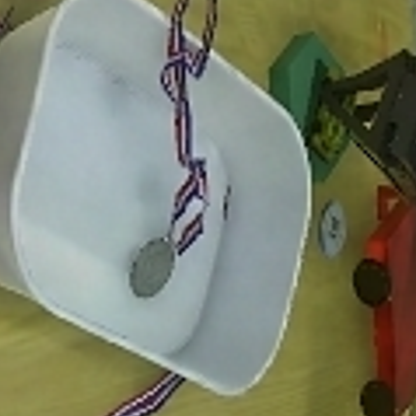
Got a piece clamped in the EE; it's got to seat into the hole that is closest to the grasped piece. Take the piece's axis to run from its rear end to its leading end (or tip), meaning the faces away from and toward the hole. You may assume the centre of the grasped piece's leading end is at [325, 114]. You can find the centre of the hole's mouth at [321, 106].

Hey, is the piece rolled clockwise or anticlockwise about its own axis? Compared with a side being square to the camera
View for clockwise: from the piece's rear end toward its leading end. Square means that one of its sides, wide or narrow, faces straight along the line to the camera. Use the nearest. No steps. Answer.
clockwise
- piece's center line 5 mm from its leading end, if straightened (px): [330, 114]
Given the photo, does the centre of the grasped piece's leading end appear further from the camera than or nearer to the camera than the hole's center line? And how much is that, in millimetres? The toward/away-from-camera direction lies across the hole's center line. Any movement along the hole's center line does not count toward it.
Hard to tell from this view: probably between 7.0 mm nearer and 16.0 mm further. A closer look or another angle would help.
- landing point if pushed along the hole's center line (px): [320, 115]
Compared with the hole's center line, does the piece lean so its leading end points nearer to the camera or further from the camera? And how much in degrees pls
0 degrees
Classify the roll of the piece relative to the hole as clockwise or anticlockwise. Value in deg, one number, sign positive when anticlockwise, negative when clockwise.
+6
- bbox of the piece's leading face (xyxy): [305, 64, 343, 164]
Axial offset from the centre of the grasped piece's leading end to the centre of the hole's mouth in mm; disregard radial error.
Unclear from this far: about 0 to 57 mm. A closer look would help.
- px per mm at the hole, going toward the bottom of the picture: 1.5
